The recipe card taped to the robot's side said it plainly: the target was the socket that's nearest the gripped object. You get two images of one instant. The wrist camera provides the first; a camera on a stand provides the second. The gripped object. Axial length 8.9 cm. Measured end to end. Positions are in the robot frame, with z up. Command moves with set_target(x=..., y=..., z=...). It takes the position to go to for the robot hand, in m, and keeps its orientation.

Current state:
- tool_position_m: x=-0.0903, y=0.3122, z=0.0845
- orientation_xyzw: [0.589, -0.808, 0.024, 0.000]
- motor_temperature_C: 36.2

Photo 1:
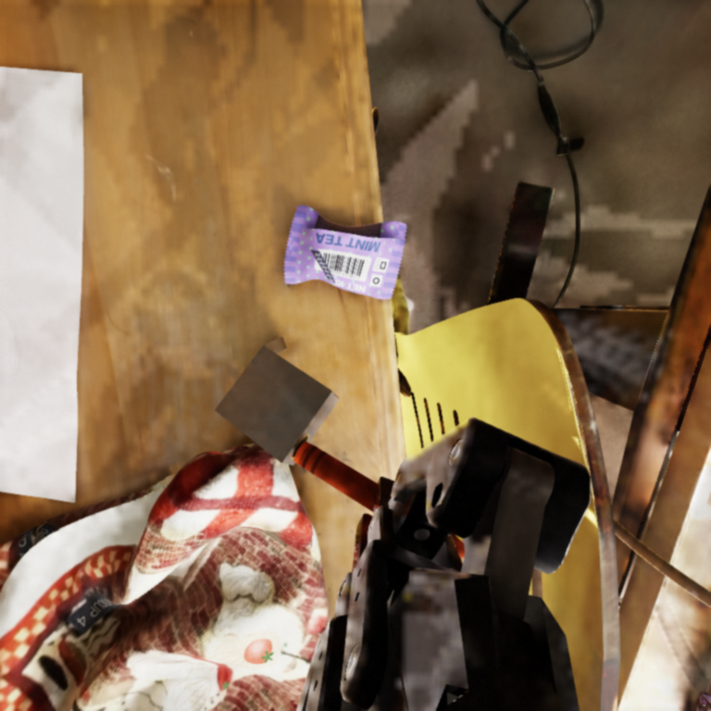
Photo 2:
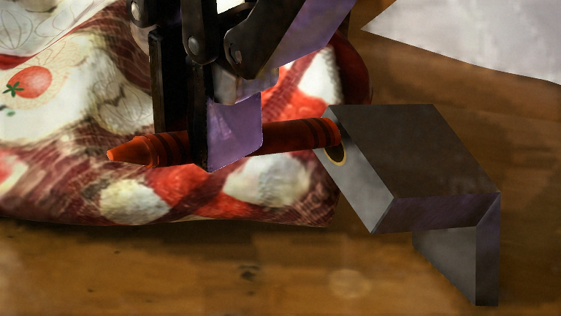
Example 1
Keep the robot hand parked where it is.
set_target(x=-0.0903, y=0.3122, z=0.0845)
